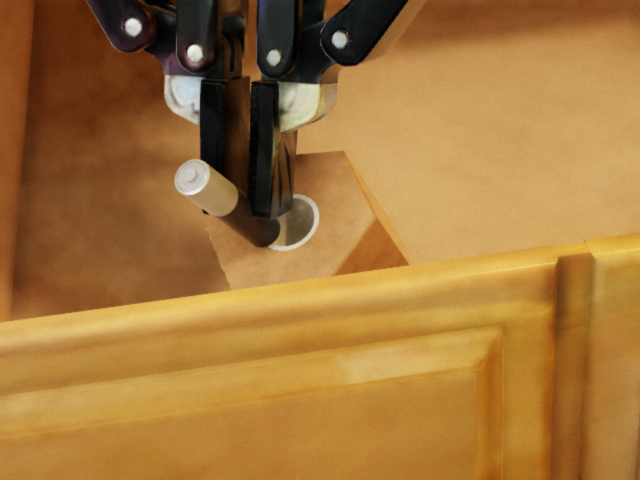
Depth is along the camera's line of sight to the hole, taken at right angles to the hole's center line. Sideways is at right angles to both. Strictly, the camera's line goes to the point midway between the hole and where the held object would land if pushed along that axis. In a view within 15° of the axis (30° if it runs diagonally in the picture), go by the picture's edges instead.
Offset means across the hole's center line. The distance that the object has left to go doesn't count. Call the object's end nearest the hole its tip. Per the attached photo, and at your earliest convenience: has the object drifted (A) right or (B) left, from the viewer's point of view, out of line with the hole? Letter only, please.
B

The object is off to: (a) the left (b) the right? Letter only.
a

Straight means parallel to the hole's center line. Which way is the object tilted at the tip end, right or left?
Right

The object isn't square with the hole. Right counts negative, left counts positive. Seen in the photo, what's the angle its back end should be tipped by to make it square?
-7°

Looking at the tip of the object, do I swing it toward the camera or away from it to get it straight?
Toward
